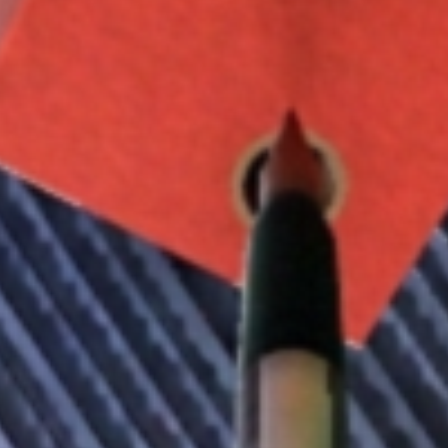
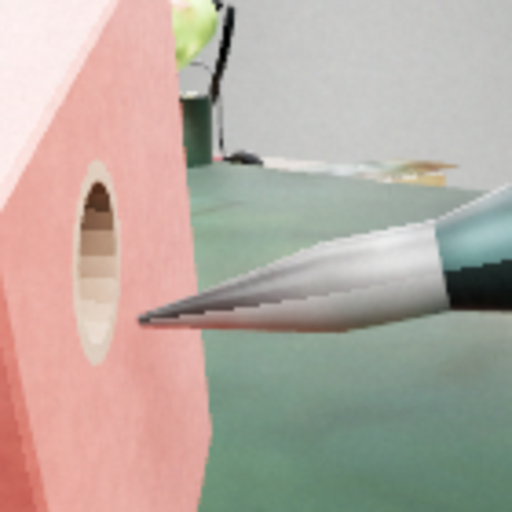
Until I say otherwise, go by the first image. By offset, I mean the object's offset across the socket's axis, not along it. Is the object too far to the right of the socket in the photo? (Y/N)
Y

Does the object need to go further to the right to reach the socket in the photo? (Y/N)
N

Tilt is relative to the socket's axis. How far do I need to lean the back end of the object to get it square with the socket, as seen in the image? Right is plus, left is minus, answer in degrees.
9°

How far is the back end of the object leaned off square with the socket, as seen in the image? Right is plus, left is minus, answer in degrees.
-9°

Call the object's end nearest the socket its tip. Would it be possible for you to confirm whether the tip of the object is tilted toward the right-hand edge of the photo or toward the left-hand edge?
It is tilted toward the right-hand edge.

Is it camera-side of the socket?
Yes.

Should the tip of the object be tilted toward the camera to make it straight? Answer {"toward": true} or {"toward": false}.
{"toward": false}

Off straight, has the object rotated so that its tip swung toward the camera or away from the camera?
Toward the camera

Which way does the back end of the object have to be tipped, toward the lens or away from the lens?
Toward the lens
